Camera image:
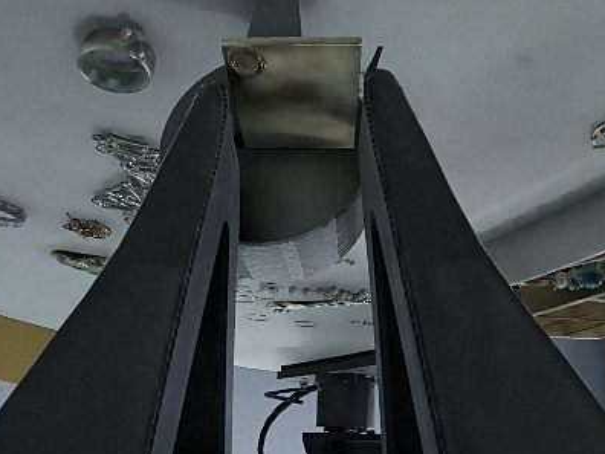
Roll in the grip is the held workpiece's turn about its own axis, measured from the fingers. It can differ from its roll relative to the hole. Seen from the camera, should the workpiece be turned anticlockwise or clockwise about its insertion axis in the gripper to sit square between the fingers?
Anticlockwise

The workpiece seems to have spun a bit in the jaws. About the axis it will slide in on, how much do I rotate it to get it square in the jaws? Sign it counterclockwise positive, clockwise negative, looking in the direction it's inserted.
2°

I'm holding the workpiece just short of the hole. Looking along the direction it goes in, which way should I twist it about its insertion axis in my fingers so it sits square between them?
Counterclockwise

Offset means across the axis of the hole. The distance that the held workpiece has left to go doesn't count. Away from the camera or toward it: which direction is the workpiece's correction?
Away from the camera.

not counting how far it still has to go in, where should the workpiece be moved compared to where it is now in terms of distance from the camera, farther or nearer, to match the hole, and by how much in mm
farther, 3.4 mm

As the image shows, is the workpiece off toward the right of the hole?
Yes

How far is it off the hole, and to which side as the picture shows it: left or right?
5.8 mm to the right

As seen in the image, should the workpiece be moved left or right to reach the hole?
Left
